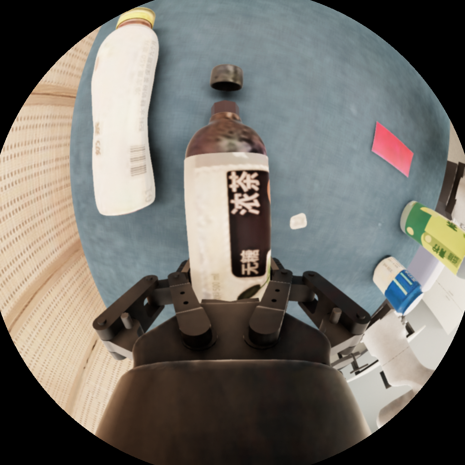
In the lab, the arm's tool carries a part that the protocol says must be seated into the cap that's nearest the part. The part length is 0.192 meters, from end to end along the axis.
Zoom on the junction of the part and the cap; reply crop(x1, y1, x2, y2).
crop(160, 40, 300, 180)
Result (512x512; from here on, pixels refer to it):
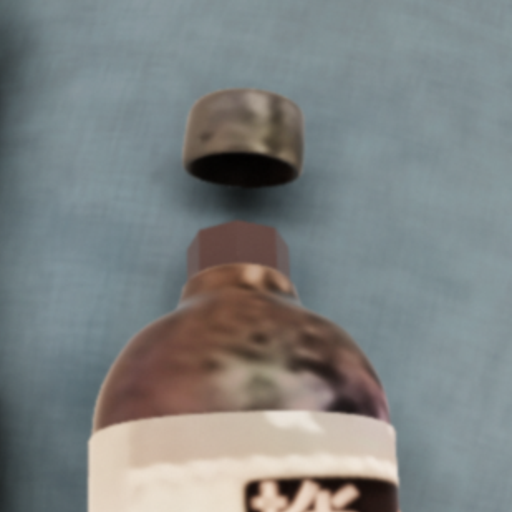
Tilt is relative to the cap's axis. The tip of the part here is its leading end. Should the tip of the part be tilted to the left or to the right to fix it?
The tip should be tilted to the right.
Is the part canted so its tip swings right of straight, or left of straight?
Left
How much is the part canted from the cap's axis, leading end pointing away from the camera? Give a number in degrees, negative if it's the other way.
19
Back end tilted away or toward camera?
toward
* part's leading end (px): (237, 247)
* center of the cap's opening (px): (242, 170)
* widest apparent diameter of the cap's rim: 105 px
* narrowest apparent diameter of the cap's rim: 35 px
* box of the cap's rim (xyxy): [189, 151, 294, 187]
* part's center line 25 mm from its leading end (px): (240, 338)
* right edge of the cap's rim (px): (295, 175)
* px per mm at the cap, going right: 4.3
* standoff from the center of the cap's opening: 20.8 mm
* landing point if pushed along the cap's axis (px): (244, 170)
